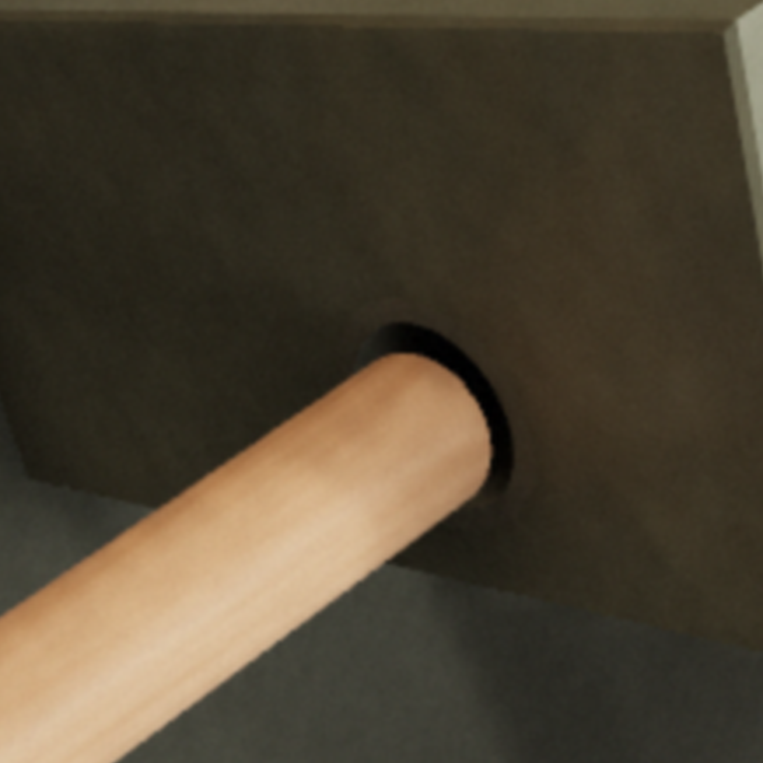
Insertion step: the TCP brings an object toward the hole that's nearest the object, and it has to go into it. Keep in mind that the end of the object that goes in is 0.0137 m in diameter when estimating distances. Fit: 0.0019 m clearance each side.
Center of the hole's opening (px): [432, 417]
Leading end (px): [434, 421]
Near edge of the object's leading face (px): [480, 388]
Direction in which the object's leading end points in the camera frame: [0.71, -0.53, 0.47]
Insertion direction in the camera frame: [0.73, -0.54, 0.41]
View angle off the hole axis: 53 degrees
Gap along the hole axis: 0.2 cm
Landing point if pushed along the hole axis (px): [450, 409]
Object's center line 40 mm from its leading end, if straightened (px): [83, 671]
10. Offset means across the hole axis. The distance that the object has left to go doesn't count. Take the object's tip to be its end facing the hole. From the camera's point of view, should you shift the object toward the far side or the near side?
The far side
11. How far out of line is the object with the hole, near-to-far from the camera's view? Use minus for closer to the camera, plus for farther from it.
-3 mm
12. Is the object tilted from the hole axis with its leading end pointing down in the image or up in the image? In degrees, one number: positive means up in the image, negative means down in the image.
0
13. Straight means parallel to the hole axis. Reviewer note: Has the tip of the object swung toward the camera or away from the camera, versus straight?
The tip has swung 3° away from the camera.
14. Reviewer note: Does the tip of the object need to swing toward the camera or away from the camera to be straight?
The tip needs to swing 3° toward the camera.
